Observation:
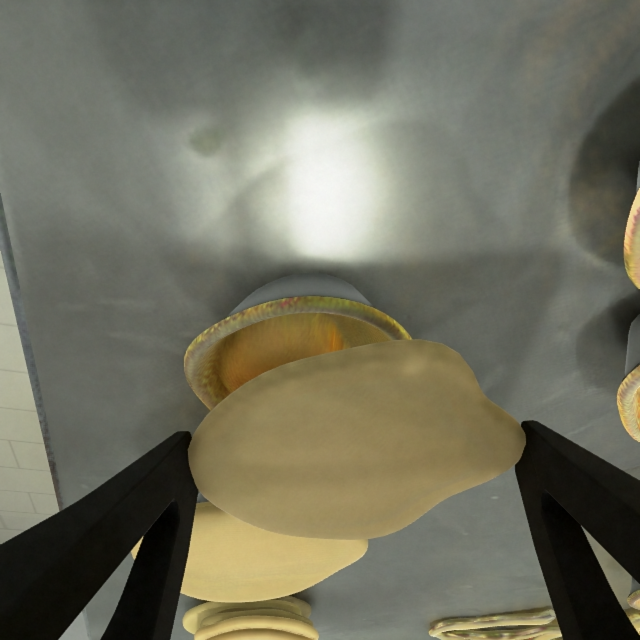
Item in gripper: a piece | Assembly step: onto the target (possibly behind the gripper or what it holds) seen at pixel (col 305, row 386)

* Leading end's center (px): [360, 436]
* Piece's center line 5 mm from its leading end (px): [361, 456]
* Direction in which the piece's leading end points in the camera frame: [0.00, -0.72, 0.70]
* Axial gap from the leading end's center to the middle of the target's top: 10 mm
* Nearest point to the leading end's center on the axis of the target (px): [305, 427]
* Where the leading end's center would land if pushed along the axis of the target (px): [357, 396]

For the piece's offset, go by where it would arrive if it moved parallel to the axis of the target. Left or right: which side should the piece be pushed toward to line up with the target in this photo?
left

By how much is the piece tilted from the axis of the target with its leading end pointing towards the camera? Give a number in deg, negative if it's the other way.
-1

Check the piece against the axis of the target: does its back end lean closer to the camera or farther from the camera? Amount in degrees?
Closer, 1 degree

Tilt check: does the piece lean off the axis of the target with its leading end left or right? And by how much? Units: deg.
Right, 1 degree

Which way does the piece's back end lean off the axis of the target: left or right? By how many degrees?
Left, 1 degree

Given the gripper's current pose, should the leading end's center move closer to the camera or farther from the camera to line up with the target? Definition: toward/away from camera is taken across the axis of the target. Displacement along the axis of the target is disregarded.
Closer

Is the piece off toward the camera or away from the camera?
away from the camera
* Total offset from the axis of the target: 13 mm
